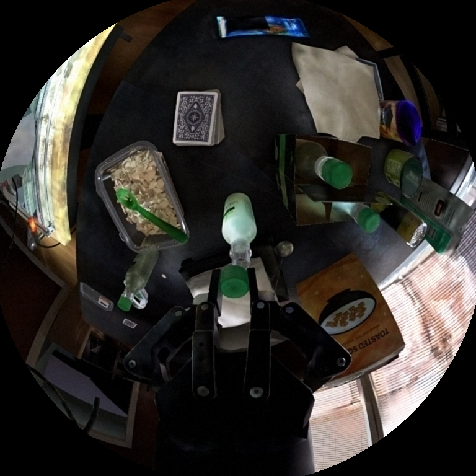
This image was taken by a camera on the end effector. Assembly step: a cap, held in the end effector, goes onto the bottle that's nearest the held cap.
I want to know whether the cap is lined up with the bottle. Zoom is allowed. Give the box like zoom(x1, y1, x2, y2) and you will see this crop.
zoom(180, 230, 280, 330)
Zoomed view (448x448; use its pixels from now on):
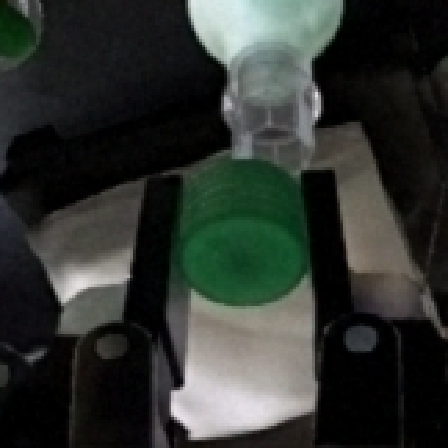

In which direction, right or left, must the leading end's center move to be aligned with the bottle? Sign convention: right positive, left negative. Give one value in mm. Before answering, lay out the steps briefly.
Leading end at (243, 204), bottle at (273, 154)
Gap along the axis ≈ 27.7 mm
Pushed straight on, it lands at (243, 114)
Its miss has a component of 29.4 px left
Scale that way ≈ 4.25 px/mm
Offset = 29.4 / 4.25 = 6.9 mm
Answer: 6.9

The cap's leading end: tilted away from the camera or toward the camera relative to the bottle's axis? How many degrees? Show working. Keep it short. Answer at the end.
Leading end at (243, 204)
10 mm back along its center line: (243, 236)
If it were straight, that would be at (244, 242)
The difference has a component of 5.4 px toward the camera
At about 3.3 px/mm, that's 5.4 / 3.3 = 1.6 mm
Its rear end leans asin(1.6 / 10) = 9° that way, so its leading end points away from the camera
Answer: away, 9 deg

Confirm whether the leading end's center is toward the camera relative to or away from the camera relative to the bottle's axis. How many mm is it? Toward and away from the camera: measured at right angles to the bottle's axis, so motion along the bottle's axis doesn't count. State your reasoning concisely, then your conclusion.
Leading end at (243, 204), bottle at (273, 154)
Gap along the axis ≈ 27.7 mm
Pushed straight on, it lands at (243, 114)
Its miss has a component of 40.6 px toward the camera
Scale that way ≈ 3.15 px/mm
Offset = 40.6 / 3.15 = 12.9 mm
Answer: toward, 12.9 mm
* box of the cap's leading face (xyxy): [182, 153, 305, 250]
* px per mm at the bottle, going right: 4.2
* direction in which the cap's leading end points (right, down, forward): [-0.01, -0.43, 0.90]
